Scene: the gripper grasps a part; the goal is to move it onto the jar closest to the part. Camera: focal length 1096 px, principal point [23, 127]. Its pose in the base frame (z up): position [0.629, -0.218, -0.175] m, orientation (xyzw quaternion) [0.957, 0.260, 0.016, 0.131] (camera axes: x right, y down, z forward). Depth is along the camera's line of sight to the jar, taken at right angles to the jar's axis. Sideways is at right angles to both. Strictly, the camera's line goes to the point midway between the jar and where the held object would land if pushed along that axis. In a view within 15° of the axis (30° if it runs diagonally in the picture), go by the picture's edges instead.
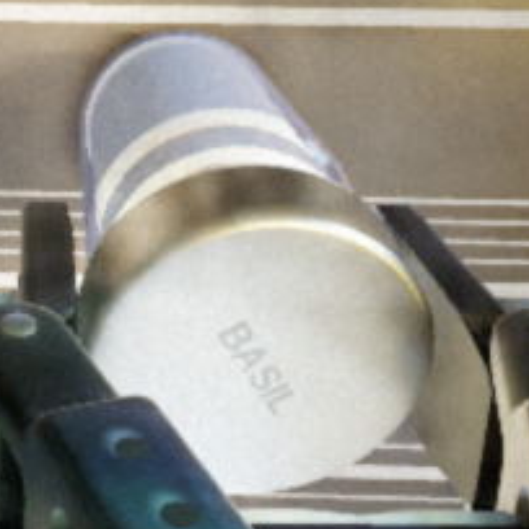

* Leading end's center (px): [238, 303]
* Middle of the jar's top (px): [223, 245]
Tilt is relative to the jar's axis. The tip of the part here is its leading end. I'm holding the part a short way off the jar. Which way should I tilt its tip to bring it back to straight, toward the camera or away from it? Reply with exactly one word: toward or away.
away
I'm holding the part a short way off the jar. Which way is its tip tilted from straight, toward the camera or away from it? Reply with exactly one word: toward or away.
toward
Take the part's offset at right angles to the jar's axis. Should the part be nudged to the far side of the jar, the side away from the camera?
Yes
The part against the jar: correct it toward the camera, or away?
away
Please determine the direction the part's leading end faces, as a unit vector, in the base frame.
[-0.15, 0.16, -0.98]
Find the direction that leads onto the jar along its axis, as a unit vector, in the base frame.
[0.00, 0.00, -1.00]
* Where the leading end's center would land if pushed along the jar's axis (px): [215, 240]
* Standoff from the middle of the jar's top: 24.2 mm
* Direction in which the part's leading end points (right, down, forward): [-0.02, -0.46, 0.89]
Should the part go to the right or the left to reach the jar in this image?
The right
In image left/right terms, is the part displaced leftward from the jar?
Yes
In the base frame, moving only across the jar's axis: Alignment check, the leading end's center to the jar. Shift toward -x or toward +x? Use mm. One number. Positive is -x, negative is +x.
-1.4
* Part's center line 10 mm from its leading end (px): [253, 349]
